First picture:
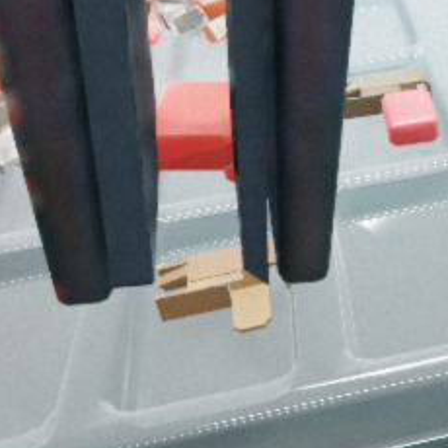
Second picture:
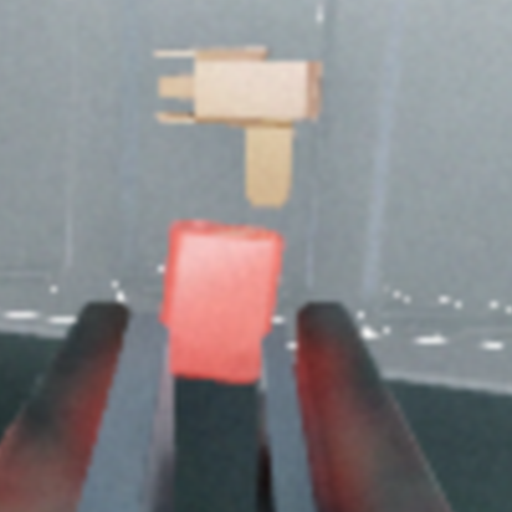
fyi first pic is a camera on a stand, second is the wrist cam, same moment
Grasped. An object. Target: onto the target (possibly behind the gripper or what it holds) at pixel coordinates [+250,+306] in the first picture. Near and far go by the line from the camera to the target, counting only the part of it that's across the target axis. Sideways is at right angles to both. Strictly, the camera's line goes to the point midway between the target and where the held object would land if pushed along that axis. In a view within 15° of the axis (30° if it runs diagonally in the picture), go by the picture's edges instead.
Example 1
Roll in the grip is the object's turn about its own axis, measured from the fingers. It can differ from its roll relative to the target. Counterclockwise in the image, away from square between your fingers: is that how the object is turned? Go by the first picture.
No
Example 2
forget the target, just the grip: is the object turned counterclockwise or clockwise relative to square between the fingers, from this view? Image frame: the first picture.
clockwise
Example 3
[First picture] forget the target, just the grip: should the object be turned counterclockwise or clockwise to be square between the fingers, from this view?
counterclockwise
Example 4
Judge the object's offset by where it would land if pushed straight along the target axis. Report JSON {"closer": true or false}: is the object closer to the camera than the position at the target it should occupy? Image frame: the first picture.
{"closer": true}
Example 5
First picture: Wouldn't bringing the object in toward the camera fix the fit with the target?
No
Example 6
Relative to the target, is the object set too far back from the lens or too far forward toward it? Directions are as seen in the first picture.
Too far forward toward the lens, 6 mm.
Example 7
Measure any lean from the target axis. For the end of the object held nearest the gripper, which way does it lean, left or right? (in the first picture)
right
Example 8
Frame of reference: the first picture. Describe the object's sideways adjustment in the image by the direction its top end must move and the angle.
Left, 9.9°
